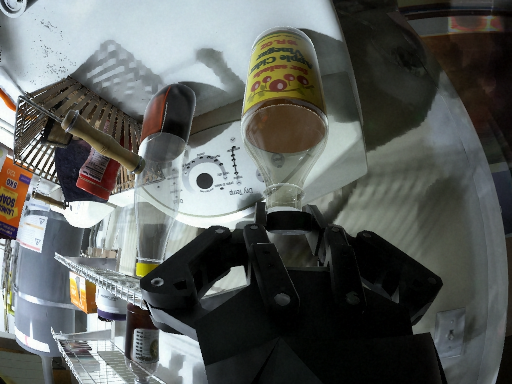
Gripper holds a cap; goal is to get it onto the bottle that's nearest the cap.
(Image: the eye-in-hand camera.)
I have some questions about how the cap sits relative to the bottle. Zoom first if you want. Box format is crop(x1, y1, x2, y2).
crop(240, 170, 340, 270)
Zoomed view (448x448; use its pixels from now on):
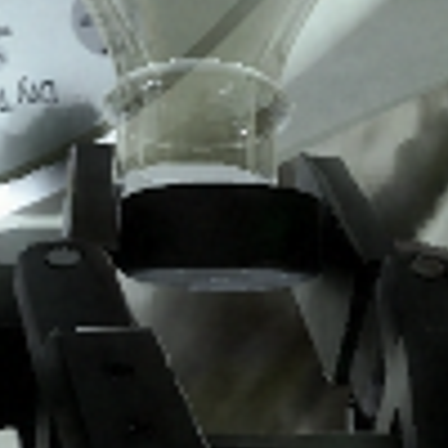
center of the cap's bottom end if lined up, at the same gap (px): (195, 197)
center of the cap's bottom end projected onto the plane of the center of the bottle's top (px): (221, 193)
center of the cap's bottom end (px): (221, 202)
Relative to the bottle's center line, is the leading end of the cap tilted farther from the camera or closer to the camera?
closer
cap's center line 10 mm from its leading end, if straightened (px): (220, 267)
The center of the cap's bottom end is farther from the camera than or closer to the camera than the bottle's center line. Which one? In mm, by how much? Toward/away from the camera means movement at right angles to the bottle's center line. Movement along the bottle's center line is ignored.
Unclear from this view: probably between 2.0 mm closer and 8.0 mm farther. A closer look or another angle would help.
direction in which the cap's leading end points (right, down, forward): [0.05, -0.95, 0.29]
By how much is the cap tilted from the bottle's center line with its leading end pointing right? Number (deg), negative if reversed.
0
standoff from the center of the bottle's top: 1.5 mm
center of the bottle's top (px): (195, 188)
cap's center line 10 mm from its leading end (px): (220, 268)
